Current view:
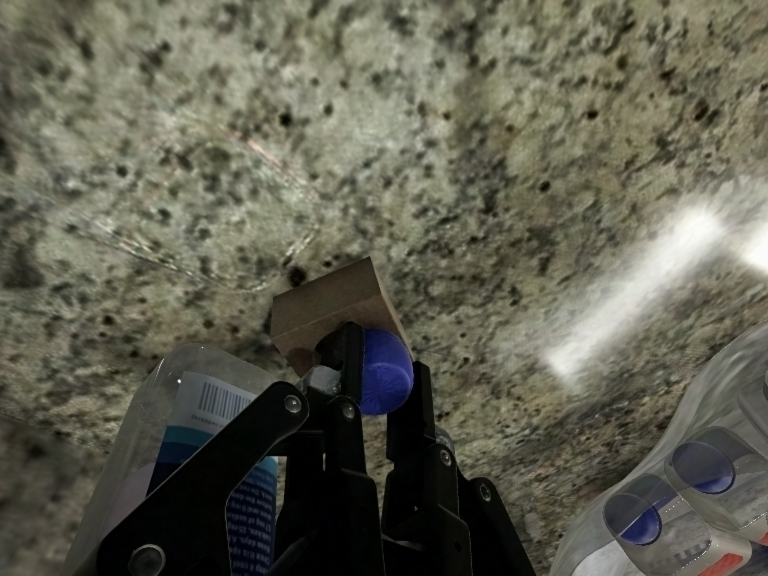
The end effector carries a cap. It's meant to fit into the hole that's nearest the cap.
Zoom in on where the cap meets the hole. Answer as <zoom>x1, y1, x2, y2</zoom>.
<zoom>250, 280, 460, 490</zoom>
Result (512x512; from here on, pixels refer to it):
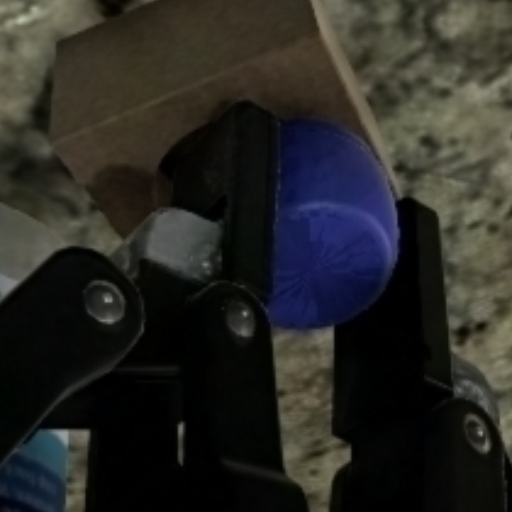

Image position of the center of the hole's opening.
x=242, y=184

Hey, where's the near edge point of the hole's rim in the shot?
x=228, y=117

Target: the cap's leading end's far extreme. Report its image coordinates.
x=307, y=251

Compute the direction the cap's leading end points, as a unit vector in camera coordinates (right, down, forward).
[-0.15, -0.42, 0.89]

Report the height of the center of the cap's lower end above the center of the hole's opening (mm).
3 mm

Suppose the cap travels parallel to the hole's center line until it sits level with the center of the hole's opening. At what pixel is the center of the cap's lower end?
x=293, y=173

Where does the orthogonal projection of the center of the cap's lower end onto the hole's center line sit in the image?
x=244, y=197

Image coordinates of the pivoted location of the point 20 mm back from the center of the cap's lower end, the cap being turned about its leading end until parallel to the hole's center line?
x=315, y=270

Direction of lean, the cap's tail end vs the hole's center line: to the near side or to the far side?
near side

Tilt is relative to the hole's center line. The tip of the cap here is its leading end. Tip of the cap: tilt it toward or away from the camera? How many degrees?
Toward, 9°
